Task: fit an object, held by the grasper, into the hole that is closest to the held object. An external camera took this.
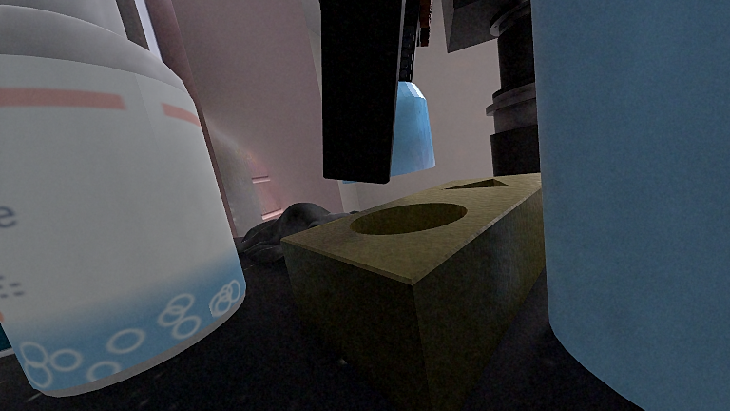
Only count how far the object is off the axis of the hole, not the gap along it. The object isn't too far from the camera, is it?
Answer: Yes, it is.

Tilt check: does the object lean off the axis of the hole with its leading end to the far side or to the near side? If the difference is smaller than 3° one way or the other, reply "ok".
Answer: ok
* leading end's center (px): (387, 174)
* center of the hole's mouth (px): (405, 215)
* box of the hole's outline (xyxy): [349, 202, 467, 234]
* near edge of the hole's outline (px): (409, 232)
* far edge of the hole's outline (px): (402, 205)
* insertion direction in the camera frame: [0.18, 0.97, 0.16]
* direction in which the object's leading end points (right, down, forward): [0.19, 0.97, 0.16]
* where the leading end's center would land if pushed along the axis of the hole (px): (393, 208)
